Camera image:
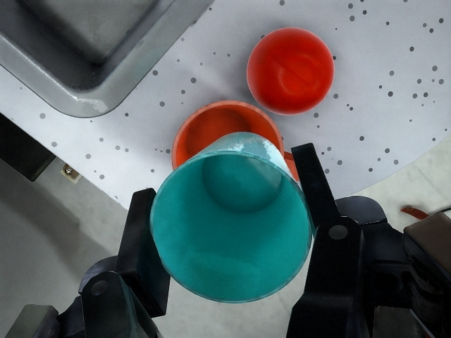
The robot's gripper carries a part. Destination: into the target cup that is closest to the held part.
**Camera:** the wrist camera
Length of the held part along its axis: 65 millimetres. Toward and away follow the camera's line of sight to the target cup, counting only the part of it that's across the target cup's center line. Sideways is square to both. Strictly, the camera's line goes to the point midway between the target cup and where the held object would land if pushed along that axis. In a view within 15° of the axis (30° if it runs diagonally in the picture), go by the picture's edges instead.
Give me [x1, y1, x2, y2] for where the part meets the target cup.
[140, 50, 360, 270]
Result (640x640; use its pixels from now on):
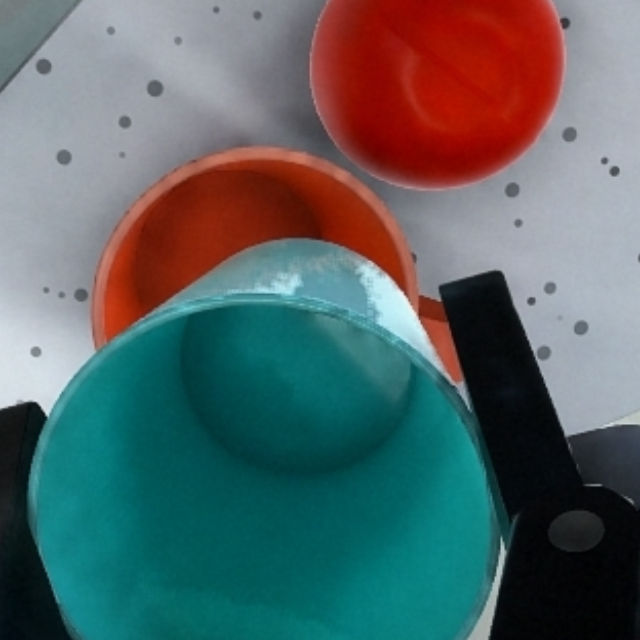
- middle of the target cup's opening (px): x=258, y=313
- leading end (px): x=298, y=359
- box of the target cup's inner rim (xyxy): [103, 160, 408, 457]
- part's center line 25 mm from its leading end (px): x=288, y=408
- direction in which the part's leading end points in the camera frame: [0.09, -0.25, 0.96]
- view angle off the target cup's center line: 17°
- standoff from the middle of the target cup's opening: 37 mm
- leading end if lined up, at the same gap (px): x=293, y=376
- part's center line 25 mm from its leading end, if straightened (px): x=331, y=413
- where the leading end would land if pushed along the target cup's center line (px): x=262, y=298

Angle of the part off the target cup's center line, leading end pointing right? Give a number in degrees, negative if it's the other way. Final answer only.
11

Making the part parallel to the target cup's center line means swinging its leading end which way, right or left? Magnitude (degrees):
11° left

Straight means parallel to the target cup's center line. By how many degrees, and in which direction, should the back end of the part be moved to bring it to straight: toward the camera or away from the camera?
8°, away from the camera
